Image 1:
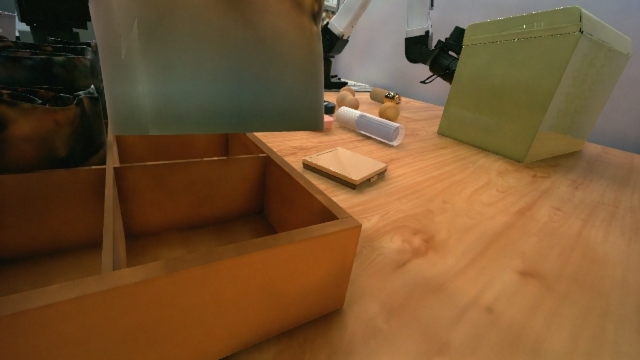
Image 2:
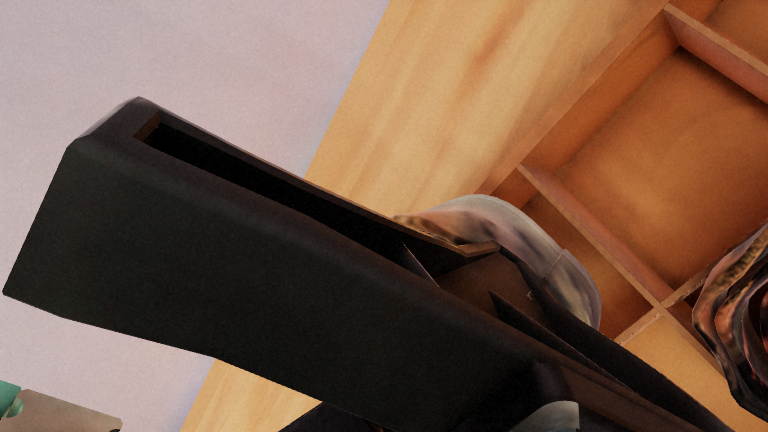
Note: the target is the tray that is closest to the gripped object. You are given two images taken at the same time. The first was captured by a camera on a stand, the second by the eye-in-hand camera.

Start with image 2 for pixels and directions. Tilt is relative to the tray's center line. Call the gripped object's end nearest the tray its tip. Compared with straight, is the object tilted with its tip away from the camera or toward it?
It's tilted with its tip away from the camera.
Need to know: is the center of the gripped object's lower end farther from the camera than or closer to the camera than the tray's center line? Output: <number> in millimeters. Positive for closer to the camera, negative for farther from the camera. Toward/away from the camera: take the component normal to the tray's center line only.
0
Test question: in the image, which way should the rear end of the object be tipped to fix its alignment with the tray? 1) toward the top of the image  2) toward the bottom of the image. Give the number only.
1
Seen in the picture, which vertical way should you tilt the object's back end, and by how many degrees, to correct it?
Up, 14°
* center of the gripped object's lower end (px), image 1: [220, 133]
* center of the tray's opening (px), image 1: [219, 191]
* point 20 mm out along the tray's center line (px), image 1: [219, 150]
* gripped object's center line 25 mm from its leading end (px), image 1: [215, 71]
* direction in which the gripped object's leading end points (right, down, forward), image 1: [0.01, 0.98, 0.18]
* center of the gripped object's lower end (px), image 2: [483, 297]
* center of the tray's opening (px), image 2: [512, 293]
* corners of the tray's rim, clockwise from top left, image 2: [516, 166], [655, 307], [509, 422], [409, 282]
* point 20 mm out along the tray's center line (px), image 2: [492, 296]
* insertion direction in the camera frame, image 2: [0.62, 0.05, 0.78]
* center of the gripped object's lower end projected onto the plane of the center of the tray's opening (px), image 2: [511, 293]
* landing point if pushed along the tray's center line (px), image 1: [220, 191]
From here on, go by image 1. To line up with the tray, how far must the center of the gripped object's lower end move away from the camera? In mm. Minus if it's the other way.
0
